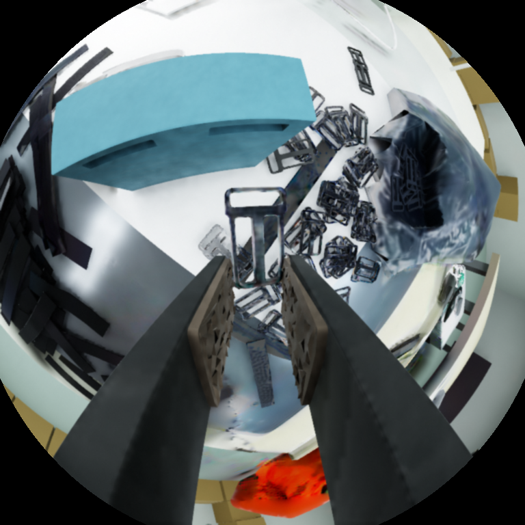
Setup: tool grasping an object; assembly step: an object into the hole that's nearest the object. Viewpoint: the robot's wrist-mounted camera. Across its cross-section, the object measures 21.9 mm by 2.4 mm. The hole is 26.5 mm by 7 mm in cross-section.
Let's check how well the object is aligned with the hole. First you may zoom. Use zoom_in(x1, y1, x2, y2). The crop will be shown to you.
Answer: zoom_in(90, 80, 350, 340)
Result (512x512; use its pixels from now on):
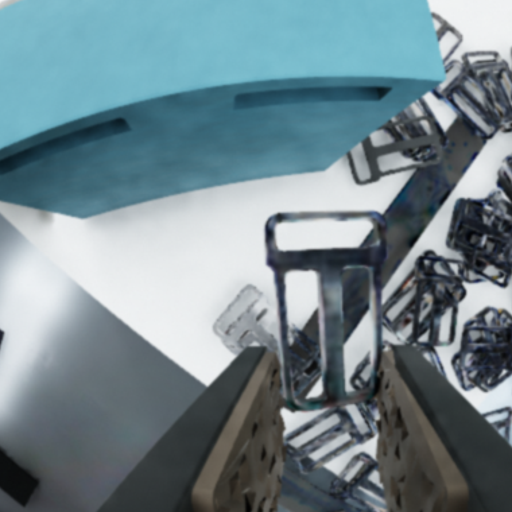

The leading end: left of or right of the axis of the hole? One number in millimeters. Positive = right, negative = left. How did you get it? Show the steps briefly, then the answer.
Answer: Leading end at (326, 211), hole at (313, 95)
Gap along the axis ≈ 20.5 mm
Pushed straight in, it lands at (309, 102)
Its miss has a component of 4.7 px left
Scale that way ≈ 5.87 px/mm
Offset = 4.7 / 5.87 = 0.8 mm
Final answer: -0.8

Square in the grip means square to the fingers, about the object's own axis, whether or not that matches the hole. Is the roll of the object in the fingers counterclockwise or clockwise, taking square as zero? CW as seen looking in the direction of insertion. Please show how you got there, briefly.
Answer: Across its leading end, its midline runs from (265, 213) to (382, 210)
Square in the fingers, that would run from (265, 215) to (387, 209)
So it's rolled about 17° clockwise
Final answer: clockwise

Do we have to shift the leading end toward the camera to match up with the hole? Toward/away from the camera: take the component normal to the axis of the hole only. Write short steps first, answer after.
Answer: Leading end at (326, 211), hole at (313, 95)
Gap along the axis ≈ 20.5 mm
Pushed straight in, it lands at (309, 102)
Its miss has a component of 6.2 px away from the camera
Scale that way ≈ 1.95 px/mm
Offset = 6.2 / 1.95 = 3.2 mm
Final answer: yes

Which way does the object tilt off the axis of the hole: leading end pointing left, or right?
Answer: right

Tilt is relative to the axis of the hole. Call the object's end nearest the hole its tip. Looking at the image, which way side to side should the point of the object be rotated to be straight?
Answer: Left
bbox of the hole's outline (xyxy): [233, 87, 394, 110]
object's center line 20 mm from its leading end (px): (331, 323)
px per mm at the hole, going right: 6.0
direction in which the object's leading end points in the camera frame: [-0.04, -0.95, -0.29]
